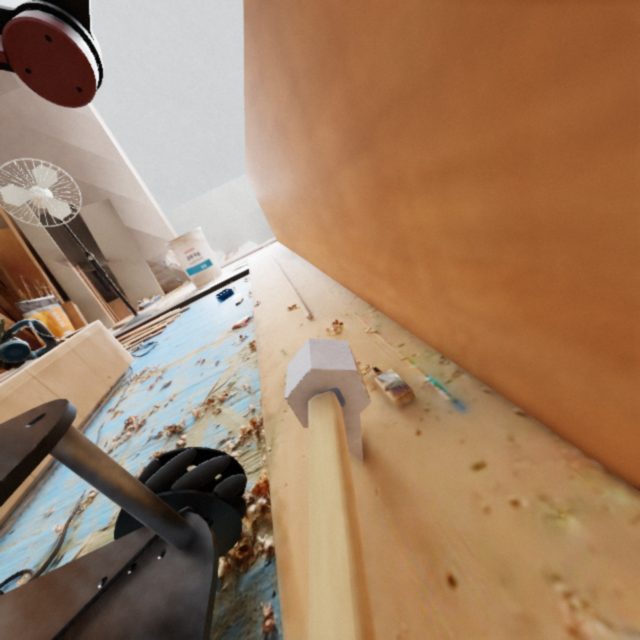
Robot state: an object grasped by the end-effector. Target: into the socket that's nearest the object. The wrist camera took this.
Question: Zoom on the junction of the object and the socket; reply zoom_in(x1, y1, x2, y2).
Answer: zoom_in(280, 360, 430, 510)
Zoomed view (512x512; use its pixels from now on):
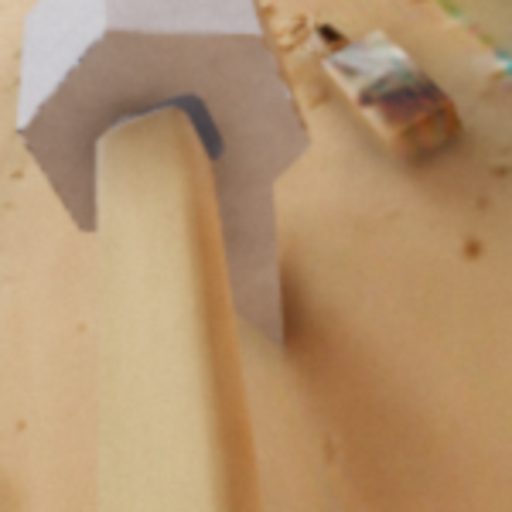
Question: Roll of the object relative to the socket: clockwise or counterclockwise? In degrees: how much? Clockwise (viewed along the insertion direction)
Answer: 1° counterclockwise
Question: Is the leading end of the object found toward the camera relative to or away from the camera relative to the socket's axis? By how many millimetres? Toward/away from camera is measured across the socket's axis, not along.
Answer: 2.6 mm toward
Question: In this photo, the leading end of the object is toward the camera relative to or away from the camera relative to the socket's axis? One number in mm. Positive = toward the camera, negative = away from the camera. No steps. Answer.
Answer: 2.6
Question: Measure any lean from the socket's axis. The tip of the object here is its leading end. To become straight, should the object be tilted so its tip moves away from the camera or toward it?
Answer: It should be tilted so its tip moves toward the camera.
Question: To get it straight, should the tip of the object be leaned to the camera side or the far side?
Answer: Lean it 5° to the camera side.
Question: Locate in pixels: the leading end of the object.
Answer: (153, 145)
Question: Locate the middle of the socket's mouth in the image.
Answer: (167, 139)
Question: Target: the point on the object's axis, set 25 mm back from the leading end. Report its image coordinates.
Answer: (160, 235)
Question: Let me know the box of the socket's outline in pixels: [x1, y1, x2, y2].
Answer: [103, 88, 230, 188]
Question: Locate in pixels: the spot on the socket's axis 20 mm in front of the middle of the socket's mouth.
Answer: (178, 213)
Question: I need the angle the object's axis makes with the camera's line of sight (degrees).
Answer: 38
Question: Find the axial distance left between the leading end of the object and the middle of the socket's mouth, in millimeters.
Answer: 3.8
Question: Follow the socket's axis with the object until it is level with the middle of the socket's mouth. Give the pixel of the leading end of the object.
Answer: (151, 132)
